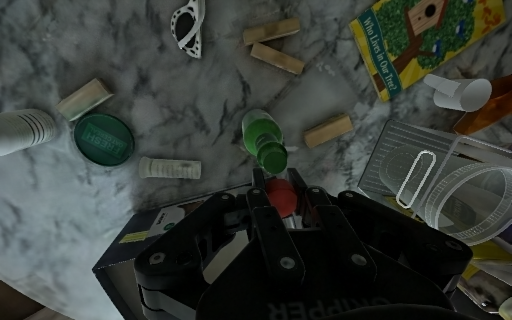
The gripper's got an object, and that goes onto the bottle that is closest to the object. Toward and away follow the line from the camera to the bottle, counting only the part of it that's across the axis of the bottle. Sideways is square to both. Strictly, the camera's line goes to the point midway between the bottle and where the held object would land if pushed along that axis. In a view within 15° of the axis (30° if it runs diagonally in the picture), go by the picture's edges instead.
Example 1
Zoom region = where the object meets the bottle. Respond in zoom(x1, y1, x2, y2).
zoom(210, 130, 310, 230)
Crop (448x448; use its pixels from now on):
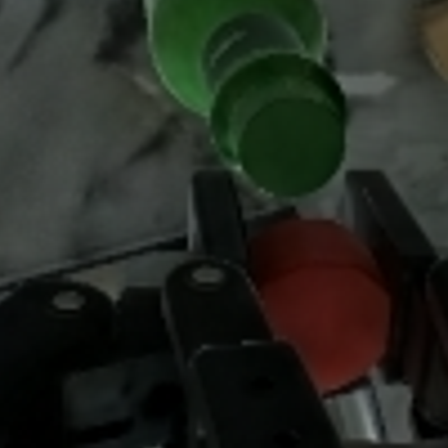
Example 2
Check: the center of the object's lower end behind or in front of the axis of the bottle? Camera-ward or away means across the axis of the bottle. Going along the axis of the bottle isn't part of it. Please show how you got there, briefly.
Leading end at [301, 280], bottle at [292, 148]
Gap along the axis ≈ 28.5 mm
Pushed straight on, it lands at [275, 206]
Its miss has a component of 47.2 px away from the viewer
Scale that way ≈ 4.78 px/mm
Offset = 47.2 / 4.78 = 9.9 mm
Answer: behind
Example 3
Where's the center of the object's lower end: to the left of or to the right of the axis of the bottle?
left
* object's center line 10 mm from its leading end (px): [313, 313]
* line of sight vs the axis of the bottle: 24°
